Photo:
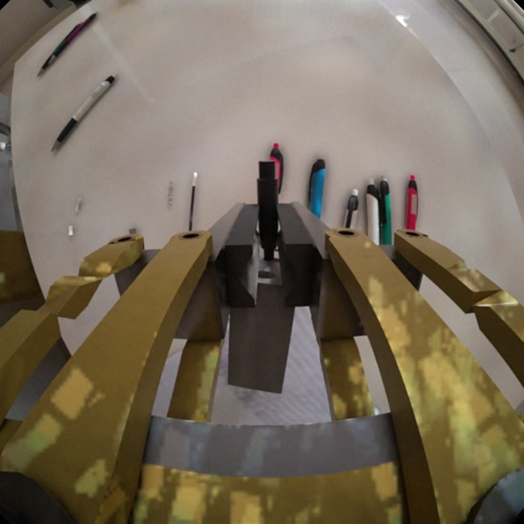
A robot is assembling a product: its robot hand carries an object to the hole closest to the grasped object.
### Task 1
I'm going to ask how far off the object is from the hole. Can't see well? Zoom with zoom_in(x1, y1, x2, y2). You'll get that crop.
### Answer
zoom_in(210, 170, 320, 280)
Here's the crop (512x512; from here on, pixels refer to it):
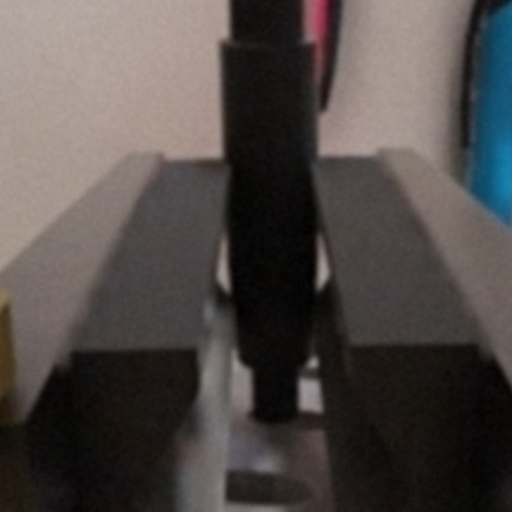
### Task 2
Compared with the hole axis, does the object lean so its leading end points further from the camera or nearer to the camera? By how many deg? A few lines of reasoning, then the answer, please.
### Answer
If it were straight, the object would be seen about 77° from end-on
It's seen about 64° from end-on
Its tail end leans 77 - 64 = 13° nearer to the camera, so its leading end points further from the camera
=> further, 13 degrees
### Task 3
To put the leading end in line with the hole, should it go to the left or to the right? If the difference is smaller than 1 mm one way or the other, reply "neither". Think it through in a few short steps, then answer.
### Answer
Leading end at (276, 414), hole at (294, 418)
Gap along the axis ≈ 0.8 mm
Pushed straight in, it lands at (275, 420)
Its miss has a component of 18.5 px to the left
Scale that way ≈ 8.18 px/mm
Offset = 18.5 / 8.18 = 2.3 mm
=> right
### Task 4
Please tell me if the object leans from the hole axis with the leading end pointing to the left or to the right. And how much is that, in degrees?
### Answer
right, 6 degrees
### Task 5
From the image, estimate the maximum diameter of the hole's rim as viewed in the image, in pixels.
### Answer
100 px
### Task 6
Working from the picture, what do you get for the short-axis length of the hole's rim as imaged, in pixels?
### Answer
22 px
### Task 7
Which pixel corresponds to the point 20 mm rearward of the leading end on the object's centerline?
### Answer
(272, 257)
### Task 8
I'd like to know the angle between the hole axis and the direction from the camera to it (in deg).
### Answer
77 degrees
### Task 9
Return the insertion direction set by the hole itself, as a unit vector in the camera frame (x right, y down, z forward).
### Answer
[-0.08, 0.97, 0.24]
